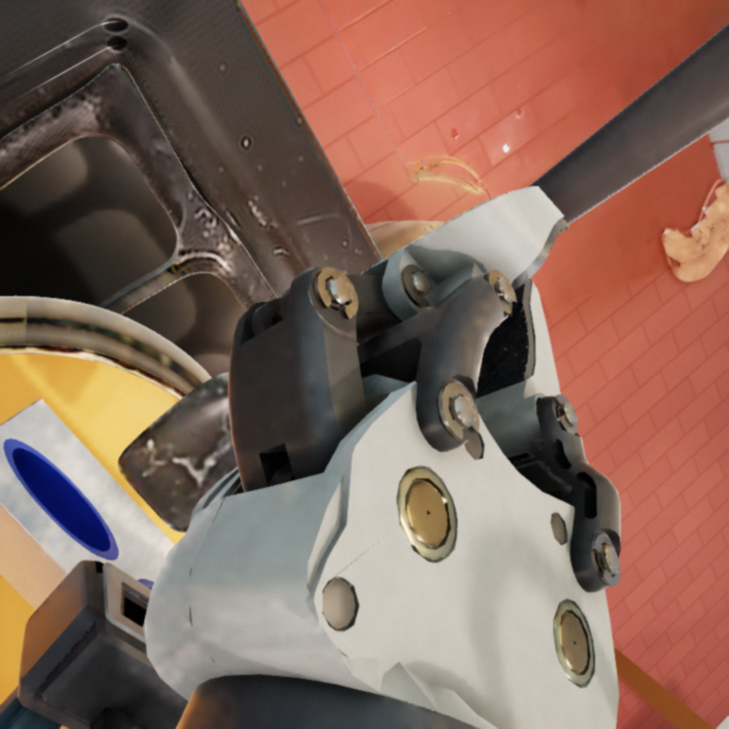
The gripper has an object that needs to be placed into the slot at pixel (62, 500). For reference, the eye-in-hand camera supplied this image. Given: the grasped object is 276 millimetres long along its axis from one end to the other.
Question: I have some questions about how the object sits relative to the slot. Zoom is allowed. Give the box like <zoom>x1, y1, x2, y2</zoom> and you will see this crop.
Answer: <zoom>0, 299, 430, 729</zoom>
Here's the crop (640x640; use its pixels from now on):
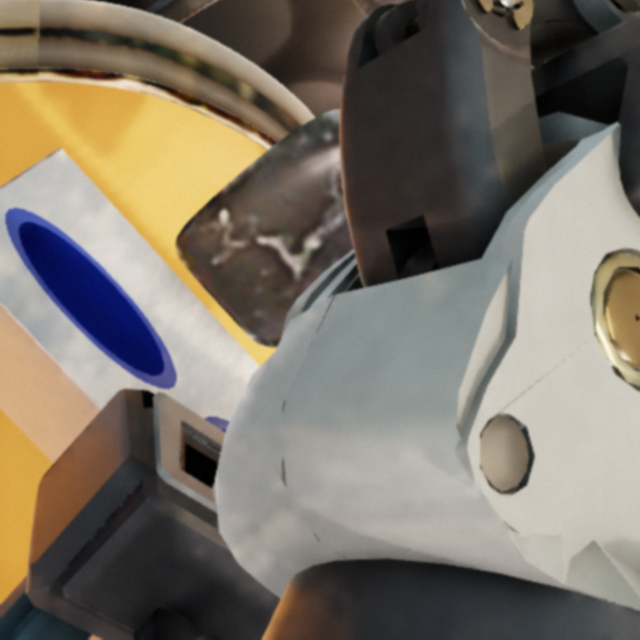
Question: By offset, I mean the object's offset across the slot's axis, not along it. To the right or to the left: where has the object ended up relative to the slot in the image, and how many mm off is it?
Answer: To the right, 25.3 mm
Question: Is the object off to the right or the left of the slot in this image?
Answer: The right
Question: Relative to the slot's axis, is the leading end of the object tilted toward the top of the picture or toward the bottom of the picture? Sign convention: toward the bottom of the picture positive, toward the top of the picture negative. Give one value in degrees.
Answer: 19
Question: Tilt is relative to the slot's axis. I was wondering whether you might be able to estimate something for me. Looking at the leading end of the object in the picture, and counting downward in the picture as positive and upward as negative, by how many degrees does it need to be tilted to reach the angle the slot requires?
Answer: -19°
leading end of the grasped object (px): (215, 301)
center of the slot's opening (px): (93, 299)
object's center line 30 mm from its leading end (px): (304, 236)
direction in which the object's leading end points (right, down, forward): [-0.77, 0.55, 0.33]
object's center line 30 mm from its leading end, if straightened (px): (272, 267)
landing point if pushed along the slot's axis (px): (207, 305)
